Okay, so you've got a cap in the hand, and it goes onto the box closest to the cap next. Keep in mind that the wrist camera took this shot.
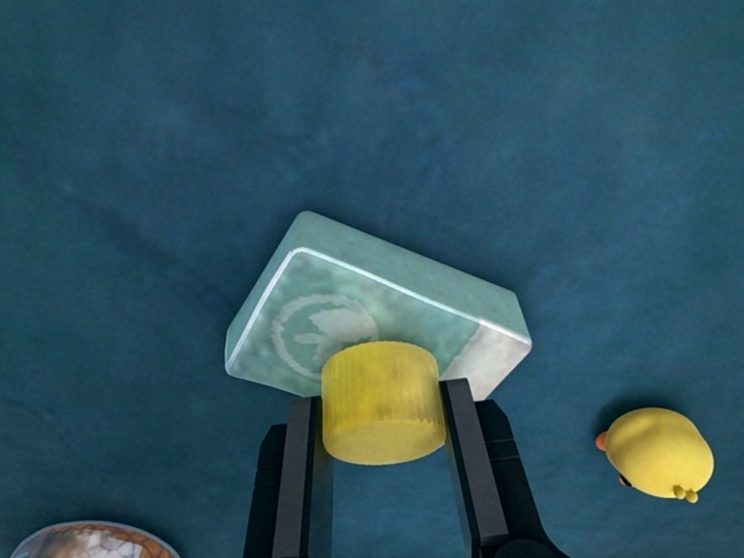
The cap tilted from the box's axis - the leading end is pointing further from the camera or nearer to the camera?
nearer
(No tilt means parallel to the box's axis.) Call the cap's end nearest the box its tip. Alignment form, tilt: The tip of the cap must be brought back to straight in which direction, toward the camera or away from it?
The tip must be brought back 18° away from the camera.
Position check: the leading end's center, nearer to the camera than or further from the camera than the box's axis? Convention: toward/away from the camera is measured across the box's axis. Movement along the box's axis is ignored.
nearer
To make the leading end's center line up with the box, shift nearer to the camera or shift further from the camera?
further
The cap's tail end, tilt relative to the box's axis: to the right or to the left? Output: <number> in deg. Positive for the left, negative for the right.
0
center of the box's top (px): x=378, y=365
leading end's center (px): x=379, y=370
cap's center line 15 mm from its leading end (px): x=384, y=426
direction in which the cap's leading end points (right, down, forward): [-0.06, -0.78, 0.62]
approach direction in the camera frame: [-0.04, -0.56, 0.83]
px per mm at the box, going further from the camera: 2.6
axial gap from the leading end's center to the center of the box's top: 6.2 mm
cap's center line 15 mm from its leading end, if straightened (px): x=382, y=416
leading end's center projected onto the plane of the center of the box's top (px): x=378, y=354
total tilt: 18°
